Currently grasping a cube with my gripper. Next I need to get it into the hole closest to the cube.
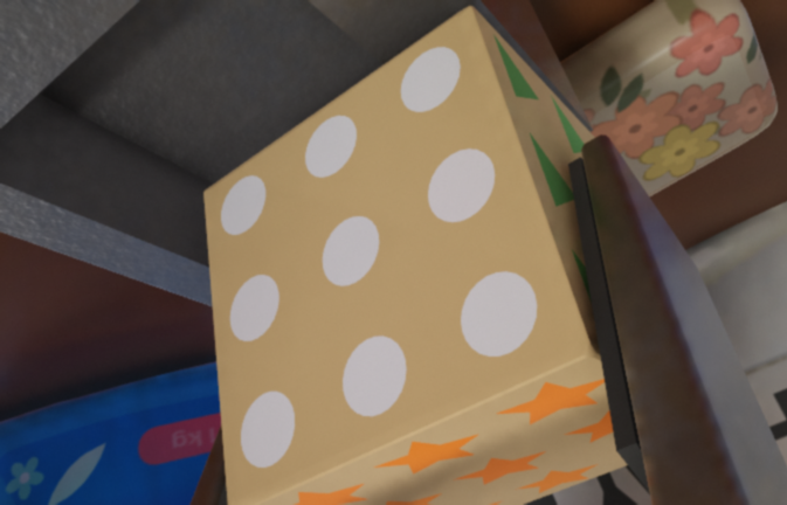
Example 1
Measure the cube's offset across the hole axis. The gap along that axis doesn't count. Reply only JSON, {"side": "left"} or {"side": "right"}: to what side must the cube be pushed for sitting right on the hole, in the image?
{"side": "left"}
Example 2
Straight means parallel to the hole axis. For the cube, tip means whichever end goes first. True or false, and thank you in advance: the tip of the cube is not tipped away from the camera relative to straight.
True
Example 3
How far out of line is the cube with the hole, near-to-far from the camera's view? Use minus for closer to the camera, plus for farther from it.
+9 mm
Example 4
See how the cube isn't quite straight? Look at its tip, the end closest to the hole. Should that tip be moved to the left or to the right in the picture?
Left
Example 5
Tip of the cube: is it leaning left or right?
Right.
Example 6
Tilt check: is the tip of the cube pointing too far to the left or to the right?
right
